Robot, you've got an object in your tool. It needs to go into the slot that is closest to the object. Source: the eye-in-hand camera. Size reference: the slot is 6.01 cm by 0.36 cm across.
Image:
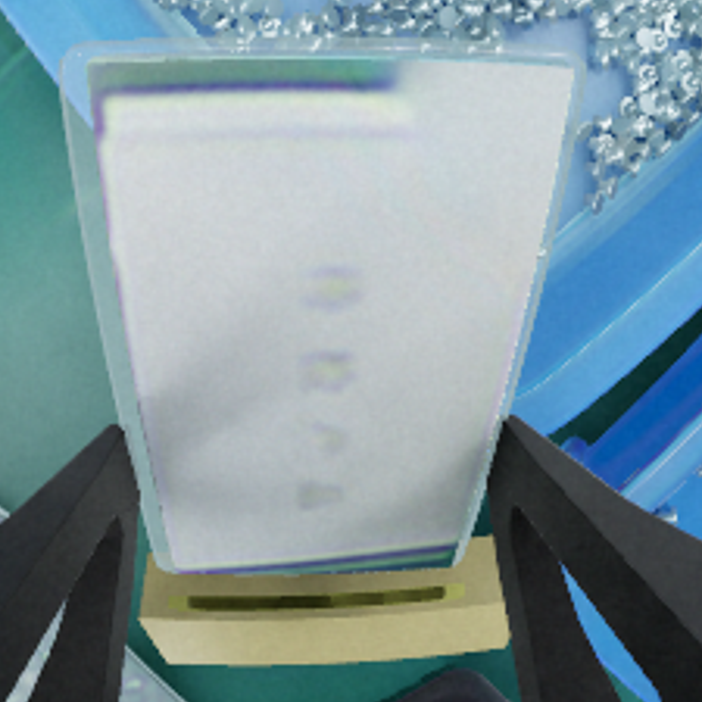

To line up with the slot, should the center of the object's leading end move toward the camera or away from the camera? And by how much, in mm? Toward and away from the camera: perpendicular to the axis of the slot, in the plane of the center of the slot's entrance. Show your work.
Leading end at (309, 571), slot at (315, 601)
Gap along the axis ≈ 28.6 mm
Pushed straight in, it lands at (318, 627)
Its miss has a component of 25.4 px toward the camera
Scale that way ≈ 3.8 px/mm
Offset = 25.4 / 3.8 = 6.7 mm
Answer: 6.7 mm away
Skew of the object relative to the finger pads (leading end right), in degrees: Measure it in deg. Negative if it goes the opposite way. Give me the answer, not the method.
-1
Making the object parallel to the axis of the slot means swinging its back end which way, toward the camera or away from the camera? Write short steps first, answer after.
If it were straight, the object would be seen about 28° from end-on
It's seen about 31° from end-on
Its back end leans 31 - 28 = 3° away from the camera, so its leading end points toward the camera
Answer: Toward
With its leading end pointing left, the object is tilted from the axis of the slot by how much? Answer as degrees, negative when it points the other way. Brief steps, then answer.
Leading end at (309, 571)
50 mm back along its center line: (317, 392)
If it were straight, that would be at (285, 406)
The difference has a component of 33.3 px right
At about 7.03 px/mm, that's 33.3 / 7.03 = 4.7 mm
Its back end leans asin(4.7 / 50) = 5° that way, so its leading end points left
Answer: 5
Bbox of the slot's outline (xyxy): [186, 585, 446, 610]
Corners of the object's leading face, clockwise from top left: (160, 563), (456, 558), (458, 569), (159, 574)
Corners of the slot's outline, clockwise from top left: (188, 596), (444, 585), (446, 599), (186, 610)
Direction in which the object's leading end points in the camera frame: [-0.01, 0.85, 0.53]
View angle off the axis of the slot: 26°
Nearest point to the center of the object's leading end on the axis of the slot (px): (306, 542)
